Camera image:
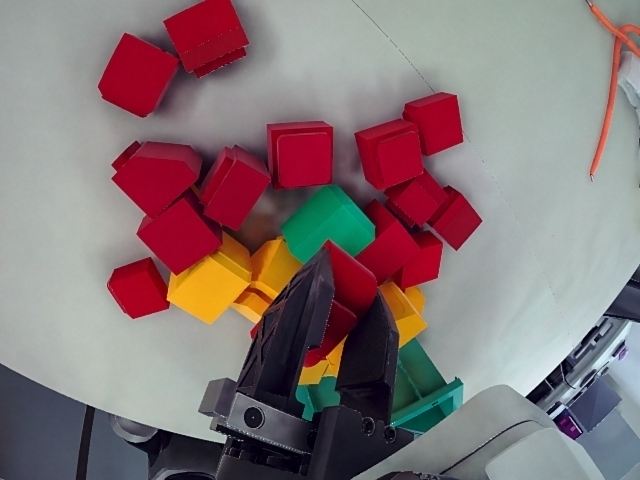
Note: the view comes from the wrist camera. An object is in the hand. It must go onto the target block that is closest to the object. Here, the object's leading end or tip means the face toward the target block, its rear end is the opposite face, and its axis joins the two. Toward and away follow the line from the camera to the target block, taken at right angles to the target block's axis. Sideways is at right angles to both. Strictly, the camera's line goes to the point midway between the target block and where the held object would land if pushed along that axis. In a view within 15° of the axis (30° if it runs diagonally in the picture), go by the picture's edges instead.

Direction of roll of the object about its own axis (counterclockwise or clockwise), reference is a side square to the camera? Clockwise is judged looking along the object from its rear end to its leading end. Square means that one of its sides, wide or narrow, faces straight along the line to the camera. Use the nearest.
counterclockwise

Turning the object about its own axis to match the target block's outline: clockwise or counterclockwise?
clockwise

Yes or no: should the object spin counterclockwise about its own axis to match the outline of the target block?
no

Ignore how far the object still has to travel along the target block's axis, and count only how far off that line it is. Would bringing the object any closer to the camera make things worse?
No

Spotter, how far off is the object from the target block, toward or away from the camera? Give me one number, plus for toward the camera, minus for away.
-10.4 mm

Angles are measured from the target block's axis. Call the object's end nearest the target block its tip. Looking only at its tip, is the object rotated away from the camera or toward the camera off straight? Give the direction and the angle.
Away from the camera, 13°

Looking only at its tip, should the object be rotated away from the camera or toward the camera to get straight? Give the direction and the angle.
Toward the camera, 13°
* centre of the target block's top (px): (335, 244)
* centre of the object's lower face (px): (311, 303)
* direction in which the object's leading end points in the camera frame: [-0.22, -0.31, 0.93]
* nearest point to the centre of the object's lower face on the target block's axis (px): (349, 267)
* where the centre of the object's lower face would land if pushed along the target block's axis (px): (301, 277)
